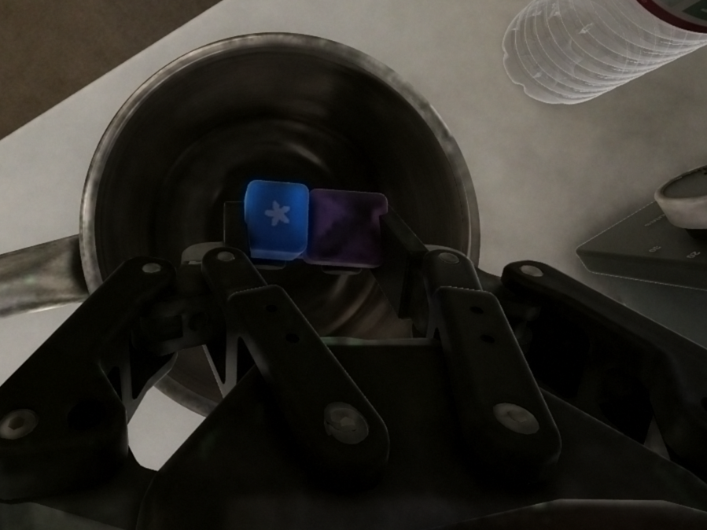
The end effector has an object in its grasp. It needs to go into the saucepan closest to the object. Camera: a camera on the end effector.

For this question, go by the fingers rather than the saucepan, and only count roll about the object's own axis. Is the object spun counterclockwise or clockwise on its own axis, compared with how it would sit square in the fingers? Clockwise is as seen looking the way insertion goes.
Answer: Clockwise

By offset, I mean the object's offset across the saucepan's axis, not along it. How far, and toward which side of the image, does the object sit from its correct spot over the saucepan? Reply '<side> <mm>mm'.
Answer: right 8.1mm

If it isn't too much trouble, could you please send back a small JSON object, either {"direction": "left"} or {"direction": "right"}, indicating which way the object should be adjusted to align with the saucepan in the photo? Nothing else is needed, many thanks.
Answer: {"direction": "left"}

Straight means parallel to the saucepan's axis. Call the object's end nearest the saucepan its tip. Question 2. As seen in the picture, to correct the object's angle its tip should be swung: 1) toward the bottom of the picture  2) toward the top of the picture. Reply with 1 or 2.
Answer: 2

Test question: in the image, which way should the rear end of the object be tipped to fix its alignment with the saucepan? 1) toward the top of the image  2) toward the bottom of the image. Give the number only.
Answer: 2

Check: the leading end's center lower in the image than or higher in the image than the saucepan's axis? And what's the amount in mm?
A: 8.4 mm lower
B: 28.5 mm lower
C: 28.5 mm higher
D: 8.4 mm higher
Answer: A
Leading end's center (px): [300, 237]
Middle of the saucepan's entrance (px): [278, 215]
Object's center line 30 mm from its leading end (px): [317, 218]
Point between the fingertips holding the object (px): [302, 227]
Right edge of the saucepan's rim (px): [468, 215]
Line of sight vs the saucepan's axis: 6°
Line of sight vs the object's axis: 15°

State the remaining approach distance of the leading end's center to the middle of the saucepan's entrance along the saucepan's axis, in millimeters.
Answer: Can't tell exactly when looking along the axis: probably 0 to 19 mm. A look from the side would settle it.
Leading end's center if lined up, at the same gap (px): [278, 215]
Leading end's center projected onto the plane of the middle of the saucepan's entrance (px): [299, 237]
